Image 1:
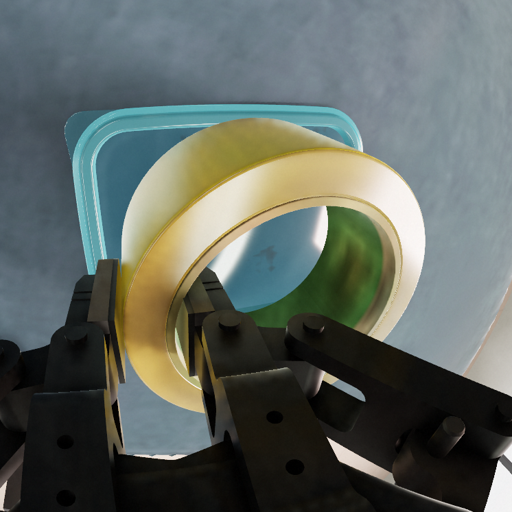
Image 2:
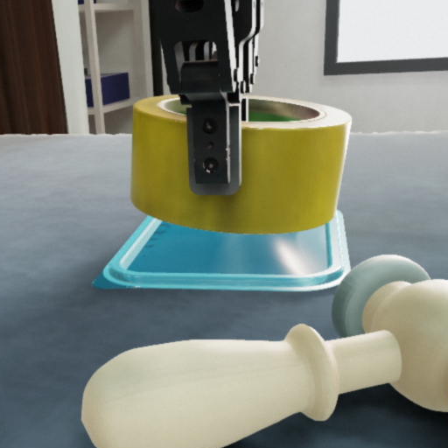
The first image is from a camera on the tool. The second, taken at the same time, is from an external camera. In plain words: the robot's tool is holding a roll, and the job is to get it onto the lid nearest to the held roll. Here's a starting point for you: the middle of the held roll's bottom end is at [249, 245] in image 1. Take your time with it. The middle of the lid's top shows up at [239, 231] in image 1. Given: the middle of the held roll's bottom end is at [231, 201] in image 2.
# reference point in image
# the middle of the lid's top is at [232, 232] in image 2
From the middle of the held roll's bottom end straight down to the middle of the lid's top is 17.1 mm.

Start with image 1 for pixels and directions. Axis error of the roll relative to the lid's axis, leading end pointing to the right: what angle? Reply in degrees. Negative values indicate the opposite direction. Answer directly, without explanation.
+1
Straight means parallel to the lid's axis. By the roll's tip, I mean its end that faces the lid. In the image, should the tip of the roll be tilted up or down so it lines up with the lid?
down
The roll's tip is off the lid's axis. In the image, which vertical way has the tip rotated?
Up
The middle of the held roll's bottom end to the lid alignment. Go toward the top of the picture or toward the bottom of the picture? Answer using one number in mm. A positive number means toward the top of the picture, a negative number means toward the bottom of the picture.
0
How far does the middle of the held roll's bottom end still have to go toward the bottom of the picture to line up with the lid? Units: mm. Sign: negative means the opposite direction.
0
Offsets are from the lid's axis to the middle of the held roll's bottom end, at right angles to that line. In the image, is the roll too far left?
Yes
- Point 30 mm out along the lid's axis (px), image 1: [263, 258]
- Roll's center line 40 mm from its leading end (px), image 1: [288, 304]
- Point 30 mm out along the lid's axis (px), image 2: [231, 177]
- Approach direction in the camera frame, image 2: [0.07, 0.92, 0.39]
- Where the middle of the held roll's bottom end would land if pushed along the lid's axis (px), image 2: [231, 232]
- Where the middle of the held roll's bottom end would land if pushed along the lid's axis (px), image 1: [236, 230]
